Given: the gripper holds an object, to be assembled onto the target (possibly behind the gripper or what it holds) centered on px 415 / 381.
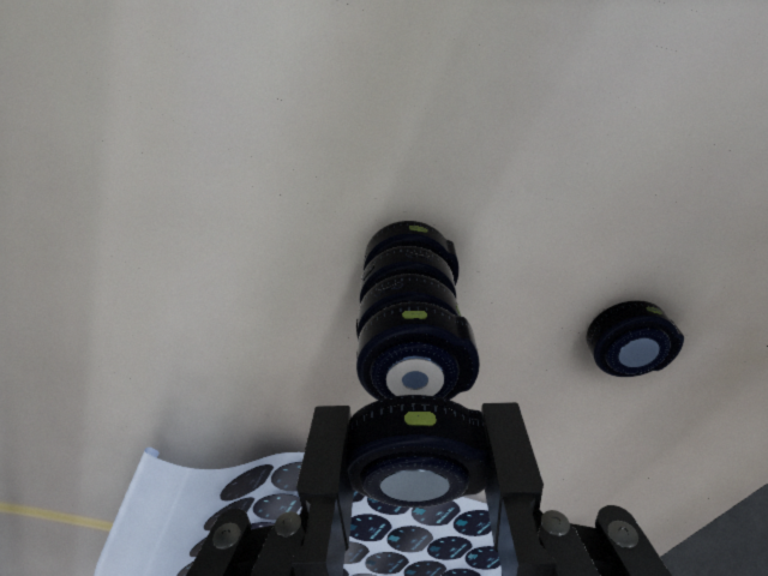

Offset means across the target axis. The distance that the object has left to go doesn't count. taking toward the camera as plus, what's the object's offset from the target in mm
+1.0 mm
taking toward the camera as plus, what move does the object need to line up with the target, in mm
-1.0 mm
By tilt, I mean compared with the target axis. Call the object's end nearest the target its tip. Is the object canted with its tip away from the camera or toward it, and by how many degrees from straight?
Tip toward the camera, 9°
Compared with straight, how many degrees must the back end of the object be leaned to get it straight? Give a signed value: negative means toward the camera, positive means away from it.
-9°
